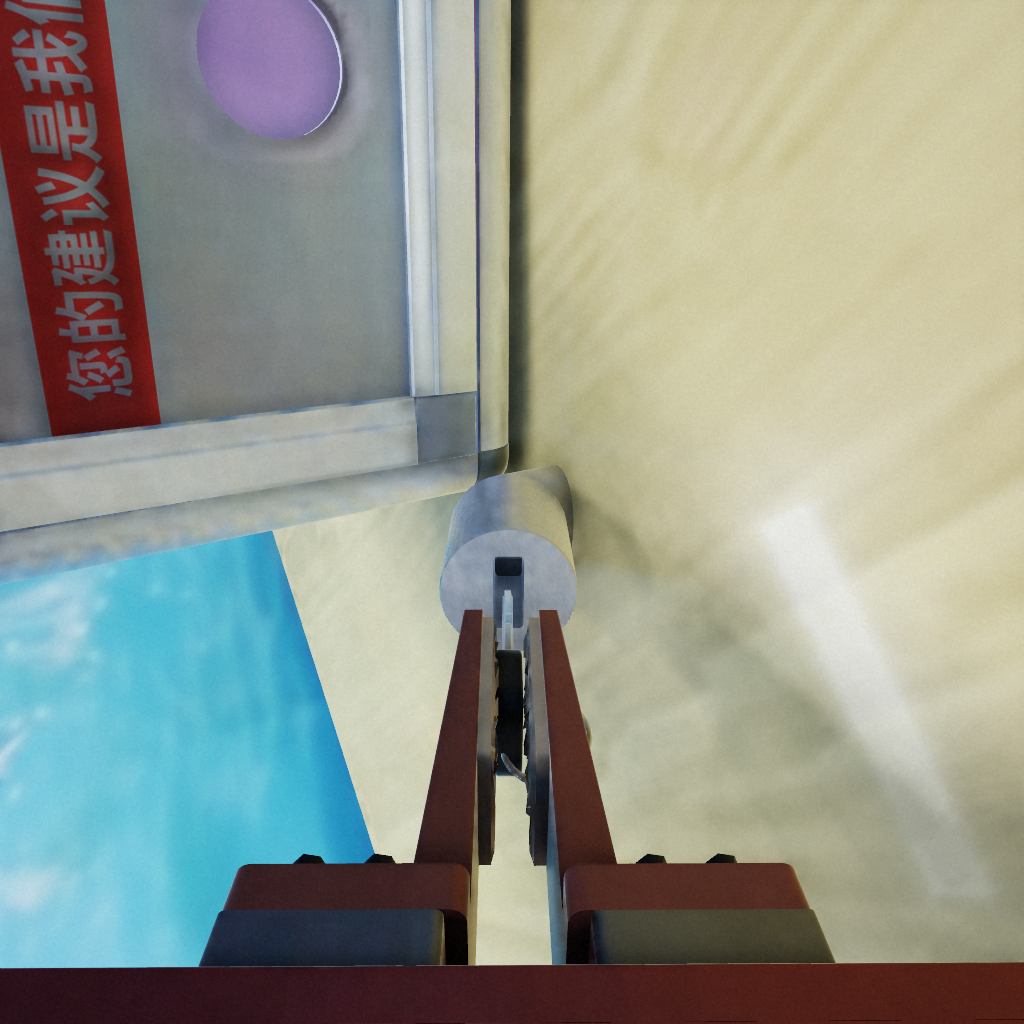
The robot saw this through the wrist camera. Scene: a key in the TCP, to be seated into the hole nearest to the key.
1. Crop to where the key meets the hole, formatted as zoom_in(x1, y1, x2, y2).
zoom_in(330, 510, 640, 820)
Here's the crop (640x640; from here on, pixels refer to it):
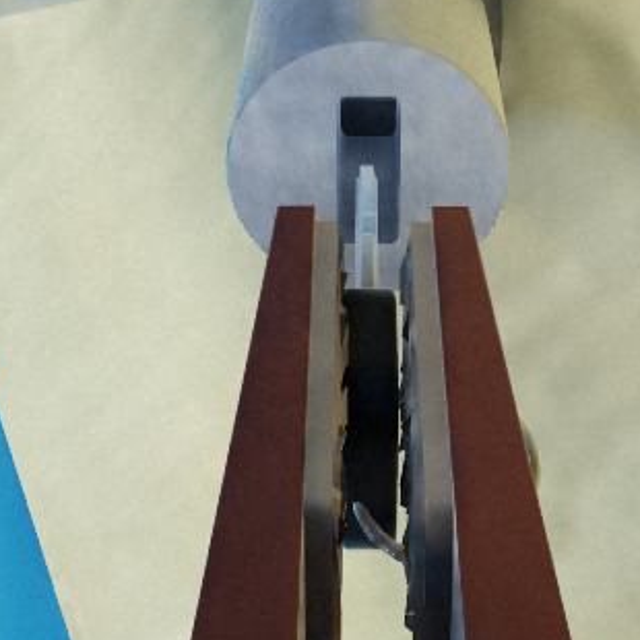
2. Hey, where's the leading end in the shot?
(366, 167)
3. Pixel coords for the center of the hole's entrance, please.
(368, 171)
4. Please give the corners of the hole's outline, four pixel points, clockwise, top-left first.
(336, 96), (401, 96), (399, 243), (336, 243)
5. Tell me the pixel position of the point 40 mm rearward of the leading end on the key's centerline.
(368, 460)
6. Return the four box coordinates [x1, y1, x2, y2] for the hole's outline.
[336, 96, 401, 243]
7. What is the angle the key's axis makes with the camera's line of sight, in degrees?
39 deg
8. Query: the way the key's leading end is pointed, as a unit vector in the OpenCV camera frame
[-0.01, -0.55, 0.83]
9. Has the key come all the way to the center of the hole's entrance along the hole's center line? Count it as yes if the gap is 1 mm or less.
Yes
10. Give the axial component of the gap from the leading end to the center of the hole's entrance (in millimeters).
0.3 mm
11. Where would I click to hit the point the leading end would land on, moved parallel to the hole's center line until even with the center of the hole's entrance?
(366, 166)
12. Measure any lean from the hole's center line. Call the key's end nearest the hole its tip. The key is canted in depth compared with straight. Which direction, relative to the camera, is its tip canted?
Toward the camera
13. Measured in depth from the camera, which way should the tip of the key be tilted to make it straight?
Away from the camera
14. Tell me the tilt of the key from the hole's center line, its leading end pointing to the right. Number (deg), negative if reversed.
0
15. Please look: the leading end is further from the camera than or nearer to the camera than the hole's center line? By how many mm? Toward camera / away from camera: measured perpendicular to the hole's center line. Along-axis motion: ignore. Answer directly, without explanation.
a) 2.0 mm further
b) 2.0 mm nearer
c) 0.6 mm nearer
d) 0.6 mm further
c
